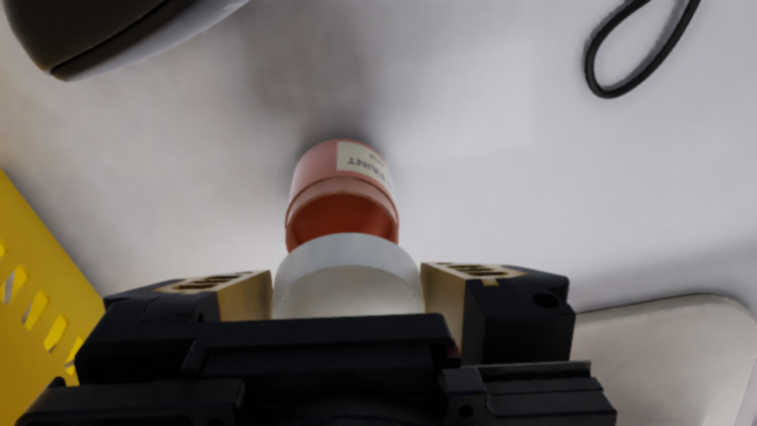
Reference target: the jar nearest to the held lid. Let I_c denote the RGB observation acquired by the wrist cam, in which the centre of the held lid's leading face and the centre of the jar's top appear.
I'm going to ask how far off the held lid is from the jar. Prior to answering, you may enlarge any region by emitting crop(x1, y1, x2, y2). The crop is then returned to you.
crop(200, 80, 460, 340)
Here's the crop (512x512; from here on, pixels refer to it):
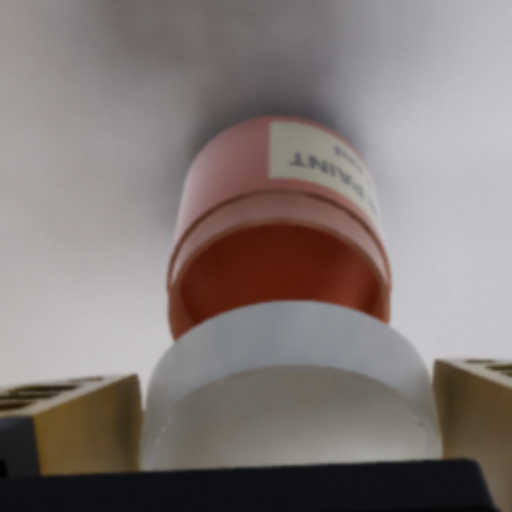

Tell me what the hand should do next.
Swing the held lid's back end 8.8° closer to the camera, pivoting on its leading end. Shift the held lid 2 mm left. Then guide it straight on.

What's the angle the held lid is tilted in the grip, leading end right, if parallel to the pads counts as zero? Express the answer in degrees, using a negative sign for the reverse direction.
-0.5
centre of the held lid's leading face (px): (291, 405)
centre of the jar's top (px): (280, 315)
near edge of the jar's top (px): (279, 216)
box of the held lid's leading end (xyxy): [146, 299, 432, 492]
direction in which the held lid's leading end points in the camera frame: [-0.07, -0.63, 0.77]
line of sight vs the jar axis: 33.8°
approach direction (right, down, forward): [-0.06, -0.51, 0.86]
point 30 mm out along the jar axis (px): (280, 403)
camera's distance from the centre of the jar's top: 21.0 cm
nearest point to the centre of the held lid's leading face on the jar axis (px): (280, 403)
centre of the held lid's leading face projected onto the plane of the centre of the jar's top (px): (289, 317)
